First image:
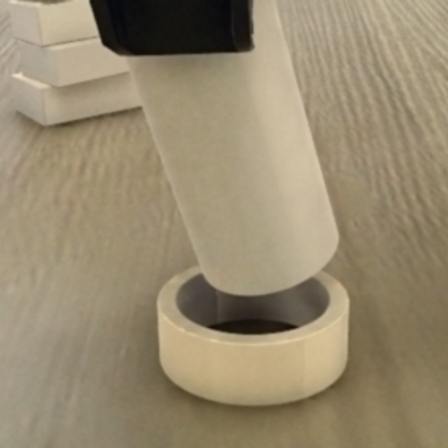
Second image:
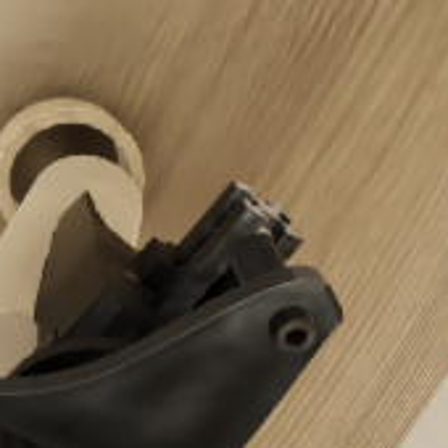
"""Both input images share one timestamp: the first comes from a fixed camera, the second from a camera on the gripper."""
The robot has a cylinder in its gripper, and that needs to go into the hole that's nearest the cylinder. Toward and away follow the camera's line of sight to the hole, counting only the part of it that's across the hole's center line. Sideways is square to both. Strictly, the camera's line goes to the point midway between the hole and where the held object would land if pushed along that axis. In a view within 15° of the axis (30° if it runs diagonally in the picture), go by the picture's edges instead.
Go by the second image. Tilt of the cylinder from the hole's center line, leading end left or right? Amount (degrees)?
Right, 16°
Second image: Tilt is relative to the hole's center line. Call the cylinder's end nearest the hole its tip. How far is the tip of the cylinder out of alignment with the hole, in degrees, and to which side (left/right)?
16 degrees, right
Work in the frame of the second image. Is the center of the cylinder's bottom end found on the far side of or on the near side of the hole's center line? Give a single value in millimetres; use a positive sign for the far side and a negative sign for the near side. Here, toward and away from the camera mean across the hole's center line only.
4.3
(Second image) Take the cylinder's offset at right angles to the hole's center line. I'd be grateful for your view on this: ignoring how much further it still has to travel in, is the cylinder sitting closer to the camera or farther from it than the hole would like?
farther
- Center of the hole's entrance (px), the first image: (252, 296)
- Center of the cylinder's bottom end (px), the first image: (269, 251)
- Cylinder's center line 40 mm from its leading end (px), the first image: (215, 82)
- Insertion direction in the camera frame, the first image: [0.05, 0.91, 0.40]
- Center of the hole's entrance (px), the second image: (70, 181)
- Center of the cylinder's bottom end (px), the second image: (85, 207)
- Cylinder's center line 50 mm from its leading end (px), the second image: (53, 287)
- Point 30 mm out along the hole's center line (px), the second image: (91, 217)
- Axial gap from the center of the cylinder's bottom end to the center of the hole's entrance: 11.6 mm
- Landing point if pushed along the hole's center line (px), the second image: (77, 194)
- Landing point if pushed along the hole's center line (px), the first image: (269, 301)
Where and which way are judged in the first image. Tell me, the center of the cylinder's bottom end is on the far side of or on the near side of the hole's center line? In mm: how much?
Near side, 2.2 mm
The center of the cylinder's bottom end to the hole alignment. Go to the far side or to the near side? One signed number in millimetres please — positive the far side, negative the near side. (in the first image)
2.2
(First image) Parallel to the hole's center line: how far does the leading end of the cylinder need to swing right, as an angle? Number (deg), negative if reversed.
-15
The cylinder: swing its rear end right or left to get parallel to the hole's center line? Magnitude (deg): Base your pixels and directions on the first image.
Right, 15°
